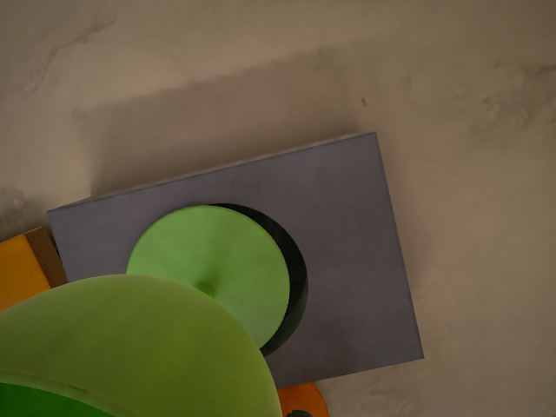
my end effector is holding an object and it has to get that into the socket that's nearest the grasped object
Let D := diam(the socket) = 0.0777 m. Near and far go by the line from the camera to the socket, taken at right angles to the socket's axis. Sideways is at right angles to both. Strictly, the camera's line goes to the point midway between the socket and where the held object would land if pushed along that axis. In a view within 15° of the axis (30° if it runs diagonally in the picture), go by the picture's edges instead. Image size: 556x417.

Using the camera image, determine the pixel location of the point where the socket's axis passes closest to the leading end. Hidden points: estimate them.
[223, 287]
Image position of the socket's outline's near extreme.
[262, 212]
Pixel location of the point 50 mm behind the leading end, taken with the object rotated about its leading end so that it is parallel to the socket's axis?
[184, 328]
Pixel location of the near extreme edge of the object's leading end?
[244, 214]
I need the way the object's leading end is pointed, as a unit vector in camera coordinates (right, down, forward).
[0.04, -0.15, 0.99]
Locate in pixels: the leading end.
[207, 286]
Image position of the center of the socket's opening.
[224, 286]
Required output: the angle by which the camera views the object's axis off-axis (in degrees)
20 degrees
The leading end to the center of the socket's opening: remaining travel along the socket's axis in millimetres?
0.8 mm
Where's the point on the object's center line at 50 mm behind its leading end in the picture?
[183, 328]
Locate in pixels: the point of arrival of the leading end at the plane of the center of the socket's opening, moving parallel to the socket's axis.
[207, 285]
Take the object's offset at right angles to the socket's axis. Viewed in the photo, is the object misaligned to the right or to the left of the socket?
Left
